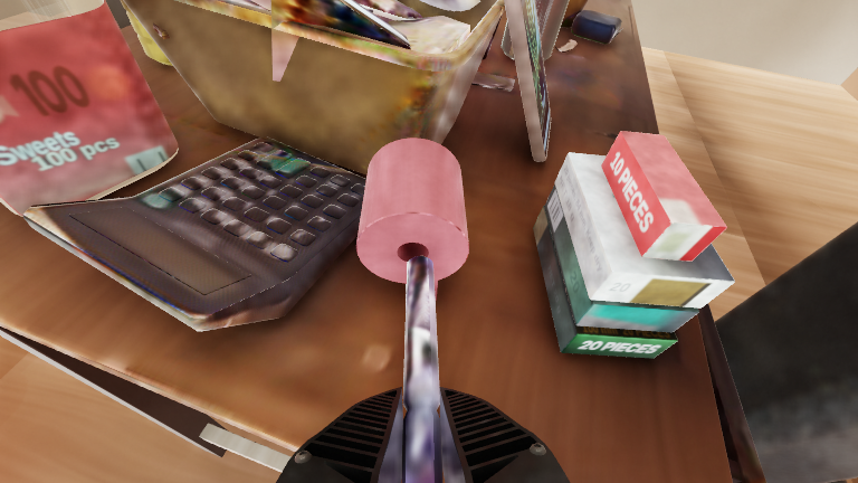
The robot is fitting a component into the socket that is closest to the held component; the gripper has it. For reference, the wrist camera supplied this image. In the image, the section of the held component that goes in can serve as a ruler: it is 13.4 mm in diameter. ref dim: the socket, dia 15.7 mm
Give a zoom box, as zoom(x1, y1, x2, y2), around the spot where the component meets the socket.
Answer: zoom(350, 210, 480, 340)
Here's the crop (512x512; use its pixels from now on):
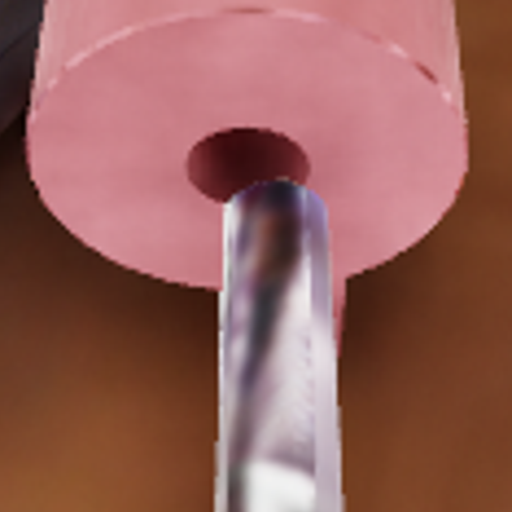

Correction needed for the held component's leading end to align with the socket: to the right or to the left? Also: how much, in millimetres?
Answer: left, 4 mm

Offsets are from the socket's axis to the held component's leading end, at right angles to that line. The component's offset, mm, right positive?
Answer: 4 mm

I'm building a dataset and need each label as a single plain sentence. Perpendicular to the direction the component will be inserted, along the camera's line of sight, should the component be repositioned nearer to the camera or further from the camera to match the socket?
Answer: It should be repositioned nearer to the camera.

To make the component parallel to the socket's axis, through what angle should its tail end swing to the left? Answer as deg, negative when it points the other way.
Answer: 1
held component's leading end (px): (276, 199)
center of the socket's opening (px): (247, 168)
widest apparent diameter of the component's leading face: 87 px
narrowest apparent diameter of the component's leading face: 54 px
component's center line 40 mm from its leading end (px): (279, 490)
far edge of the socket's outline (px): (247, 206)
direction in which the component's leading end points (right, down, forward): [-0.02, -0.75, 0.66]
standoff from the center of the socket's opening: 2 mm
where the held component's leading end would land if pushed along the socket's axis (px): (276, 188)
